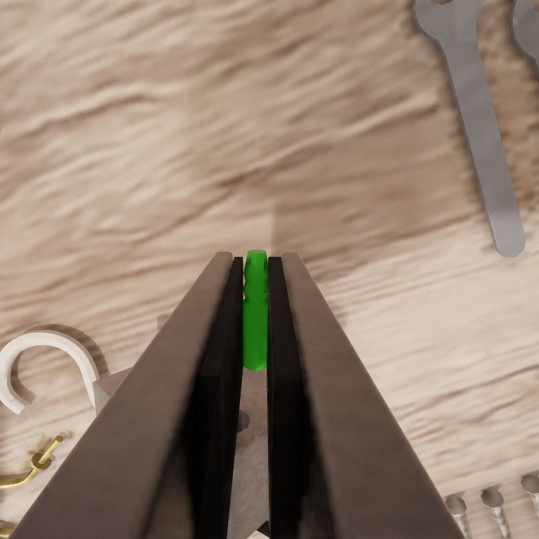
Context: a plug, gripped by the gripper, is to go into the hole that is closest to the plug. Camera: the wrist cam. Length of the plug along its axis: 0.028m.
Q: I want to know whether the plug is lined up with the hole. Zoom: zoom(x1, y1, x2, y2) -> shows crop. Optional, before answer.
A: zoom(90, 200, 340, 450)
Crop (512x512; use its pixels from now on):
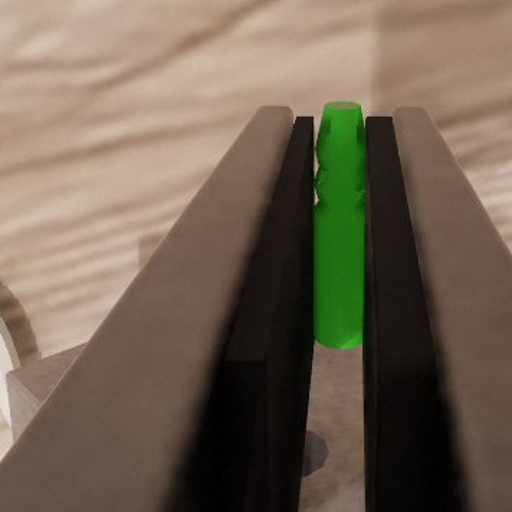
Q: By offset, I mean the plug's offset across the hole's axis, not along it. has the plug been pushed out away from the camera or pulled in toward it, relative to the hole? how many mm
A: pushed out away from the camera, 6.1 mm
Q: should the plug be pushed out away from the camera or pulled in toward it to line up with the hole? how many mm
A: pulled in toward the camera, 6.1 mm
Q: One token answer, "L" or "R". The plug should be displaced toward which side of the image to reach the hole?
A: L
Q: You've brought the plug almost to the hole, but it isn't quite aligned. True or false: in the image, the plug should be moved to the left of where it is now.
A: True
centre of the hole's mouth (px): (288, 452)
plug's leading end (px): (341, 334)
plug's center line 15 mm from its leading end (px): (341, 216)
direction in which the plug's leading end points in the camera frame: [-0.01, 0.96, 0.28]
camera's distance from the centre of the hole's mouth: 9.6 cm
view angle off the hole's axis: 53°
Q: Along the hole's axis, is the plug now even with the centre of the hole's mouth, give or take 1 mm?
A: no
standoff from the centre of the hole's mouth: 11.5 mm
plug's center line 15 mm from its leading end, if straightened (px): (342, 215)
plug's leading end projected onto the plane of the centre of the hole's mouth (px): (340, 418)
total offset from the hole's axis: 8.6 mm
